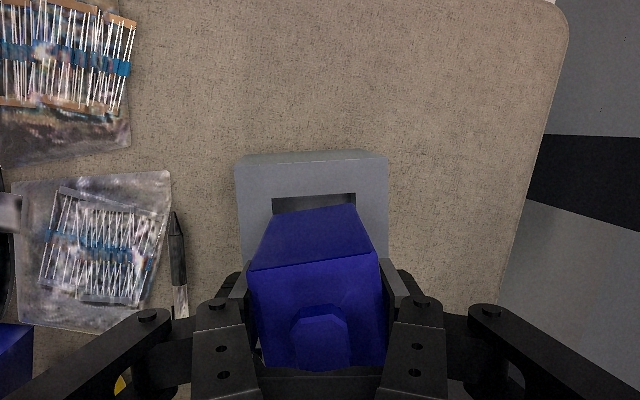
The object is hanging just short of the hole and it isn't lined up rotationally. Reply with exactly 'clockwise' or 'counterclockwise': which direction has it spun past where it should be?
counterclockwise
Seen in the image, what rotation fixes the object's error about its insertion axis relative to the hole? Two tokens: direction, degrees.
clockwise 6
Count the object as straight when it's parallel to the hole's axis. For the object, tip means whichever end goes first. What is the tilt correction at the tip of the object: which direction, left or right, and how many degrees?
Left, 6°
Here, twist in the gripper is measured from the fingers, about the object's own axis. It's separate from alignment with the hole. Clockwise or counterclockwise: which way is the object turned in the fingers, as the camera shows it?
counterclockwise
